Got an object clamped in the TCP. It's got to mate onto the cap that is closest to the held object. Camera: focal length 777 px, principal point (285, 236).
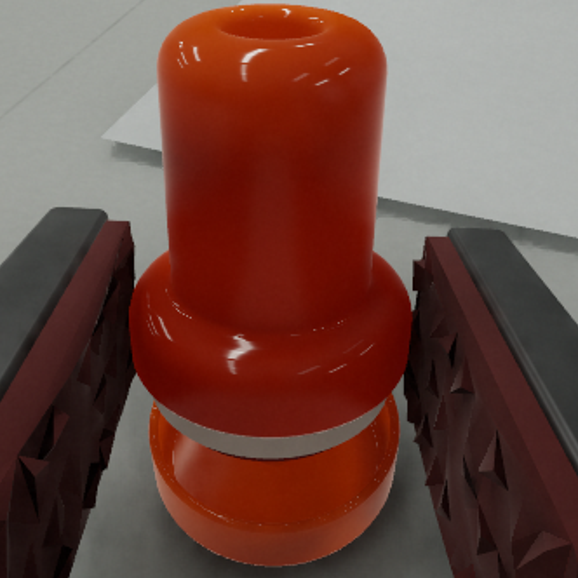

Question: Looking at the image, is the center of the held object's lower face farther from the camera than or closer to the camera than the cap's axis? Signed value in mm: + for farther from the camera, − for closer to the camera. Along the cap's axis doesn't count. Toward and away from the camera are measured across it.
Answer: 0.4
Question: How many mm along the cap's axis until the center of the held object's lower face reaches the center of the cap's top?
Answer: 4.1 mm
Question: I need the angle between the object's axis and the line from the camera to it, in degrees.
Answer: 49
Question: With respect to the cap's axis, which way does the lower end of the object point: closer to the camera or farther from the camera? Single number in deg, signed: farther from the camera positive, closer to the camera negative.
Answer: -10
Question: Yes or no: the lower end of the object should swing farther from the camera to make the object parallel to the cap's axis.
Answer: Yes
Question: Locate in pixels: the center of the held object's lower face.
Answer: (270, 385)
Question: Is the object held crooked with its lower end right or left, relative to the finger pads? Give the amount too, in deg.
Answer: 2° right
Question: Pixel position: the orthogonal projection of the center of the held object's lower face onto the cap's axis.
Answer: (274, 388)
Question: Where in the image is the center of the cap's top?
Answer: (274, 414)
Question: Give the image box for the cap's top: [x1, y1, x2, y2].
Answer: [147, 323, 400, 530]
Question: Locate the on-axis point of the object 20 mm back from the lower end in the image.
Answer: (271, 203)
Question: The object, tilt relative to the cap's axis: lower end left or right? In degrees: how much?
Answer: 1° left
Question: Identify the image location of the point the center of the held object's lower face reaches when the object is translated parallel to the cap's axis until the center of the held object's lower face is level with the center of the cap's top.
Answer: (270, 411)
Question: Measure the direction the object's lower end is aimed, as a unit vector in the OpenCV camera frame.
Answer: [-0.01, 0.87, 0.50]
